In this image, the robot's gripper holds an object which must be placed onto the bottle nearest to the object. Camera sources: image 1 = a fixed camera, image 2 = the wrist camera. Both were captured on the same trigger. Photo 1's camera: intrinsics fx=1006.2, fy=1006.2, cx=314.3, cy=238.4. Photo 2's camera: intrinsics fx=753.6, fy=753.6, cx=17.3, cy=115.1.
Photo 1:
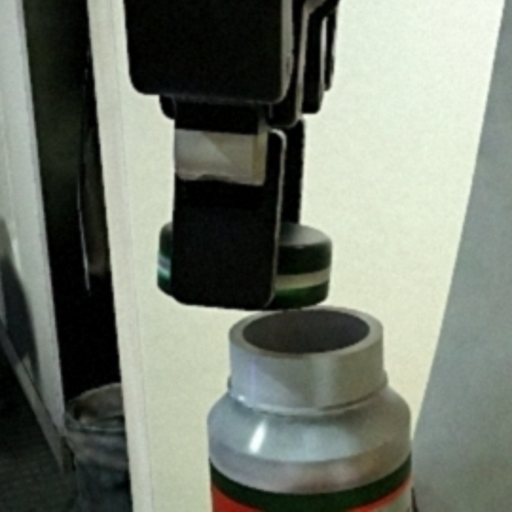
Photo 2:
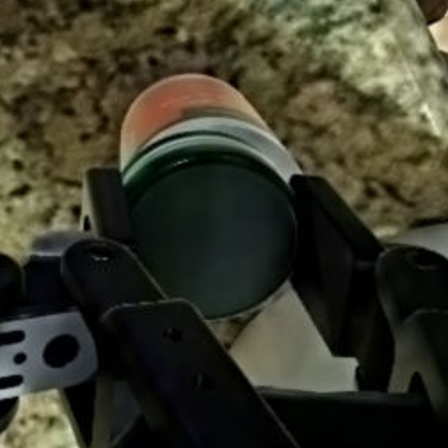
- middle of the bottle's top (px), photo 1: [305, 330]
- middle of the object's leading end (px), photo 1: [243, 289]
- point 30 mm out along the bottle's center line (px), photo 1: [301, 209]
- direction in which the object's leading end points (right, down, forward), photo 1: [-0.08, 0.98, 0.18]
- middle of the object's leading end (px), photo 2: [196, 212]
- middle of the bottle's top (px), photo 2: [226, 246]
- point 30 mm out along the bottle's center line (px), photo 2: [246, 304]
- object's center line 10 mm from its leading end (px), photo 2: [205, 233]
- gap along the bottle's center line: 13.5 mm
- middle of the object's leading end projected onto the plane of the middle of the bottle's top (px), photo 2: [191, 192]
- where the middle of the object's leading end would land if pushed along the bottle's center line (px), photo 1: [246, 343]

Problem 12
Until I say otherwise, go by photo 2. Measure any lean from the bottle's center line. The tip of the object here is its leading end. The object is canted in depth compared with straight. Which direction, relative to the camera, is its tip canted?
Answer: Toward the camera

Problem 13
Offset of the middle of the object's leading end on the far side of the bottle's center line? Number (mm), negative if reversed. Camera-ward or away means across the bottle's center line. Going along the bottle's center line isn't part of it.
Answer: -15.6

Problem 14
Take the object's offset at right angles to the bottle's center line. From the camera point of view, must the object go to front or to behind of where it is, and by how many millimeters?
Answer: To behind, 15.6 mm

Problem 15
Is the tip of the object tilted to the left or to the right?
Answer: The tip is tilted to the left.

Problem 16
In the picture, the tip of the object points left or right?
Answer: left
